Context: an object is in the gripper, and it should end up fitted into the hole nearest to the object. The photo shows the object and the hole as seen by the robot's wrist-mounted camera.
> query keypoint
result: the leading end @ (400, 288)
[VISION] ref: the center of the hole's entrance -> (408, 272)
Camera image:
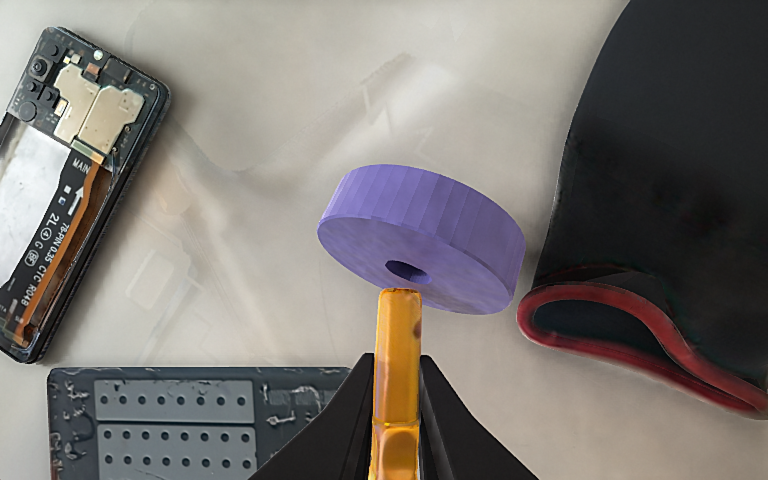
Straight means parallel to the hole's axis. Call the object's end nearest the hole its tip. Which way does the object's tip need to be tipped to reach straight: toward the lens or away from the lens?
Away from the lens, by 14°.
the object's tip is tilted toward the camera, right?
yes
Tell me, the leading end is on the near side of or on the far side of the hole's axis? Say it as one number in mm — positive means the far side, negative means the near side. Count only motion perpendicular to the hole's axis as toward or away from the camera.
8
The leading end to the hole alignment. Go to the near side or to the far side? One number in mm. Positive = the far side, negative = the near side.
-8
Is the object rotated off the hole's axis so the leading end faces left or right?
left
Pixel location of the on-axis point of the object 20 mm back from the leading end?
(397, 359)
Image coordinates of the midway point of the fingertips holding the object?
(396, 370)
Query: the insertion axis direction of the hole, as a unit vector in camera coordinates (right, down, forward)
[0.37, -0.85, 0.37]
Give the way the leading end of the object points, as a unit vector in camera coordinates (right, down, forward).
[0.05, -0.99, 0.16]
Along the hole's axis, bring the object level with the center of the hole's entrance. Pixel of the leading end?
(403, 280)
